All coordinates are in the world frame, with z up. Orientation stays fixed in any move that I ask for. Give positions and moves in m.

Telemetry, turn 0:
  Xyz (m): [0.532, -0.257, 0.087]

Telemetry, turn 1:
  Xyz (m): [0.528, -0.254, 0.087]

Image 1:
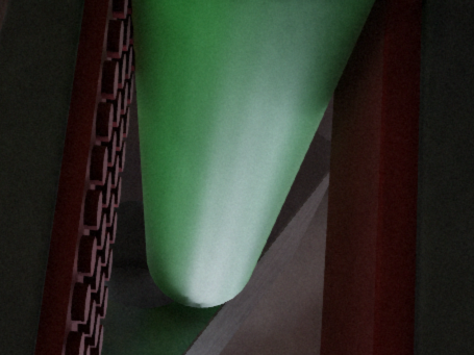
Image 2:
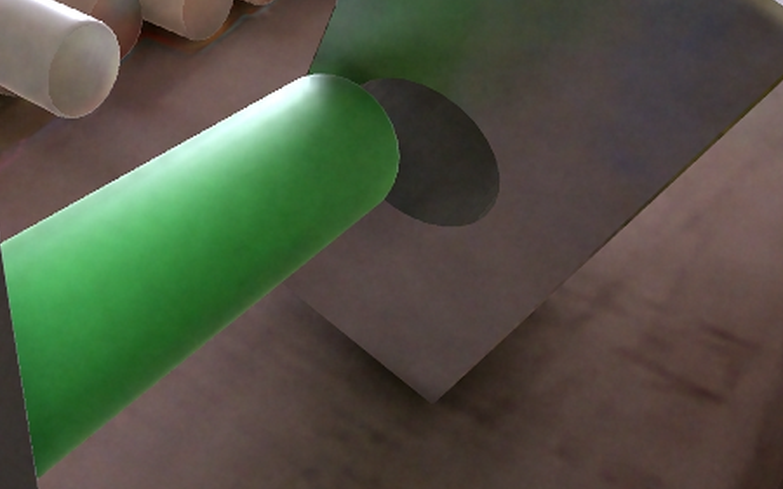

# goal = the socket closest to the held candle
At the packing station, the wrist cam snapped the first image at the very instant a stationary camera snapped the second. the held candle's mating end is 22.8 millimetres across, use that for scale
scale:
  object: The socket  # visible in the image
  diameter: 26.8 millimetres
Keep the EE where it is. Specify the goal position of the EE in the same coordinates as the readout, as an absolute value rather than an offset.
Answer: [0.528, -0.254, 0.087]
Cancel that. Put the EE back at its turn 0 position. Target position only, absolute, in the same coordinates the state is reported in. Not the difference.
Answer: [0.532, -0.257, 0.087]
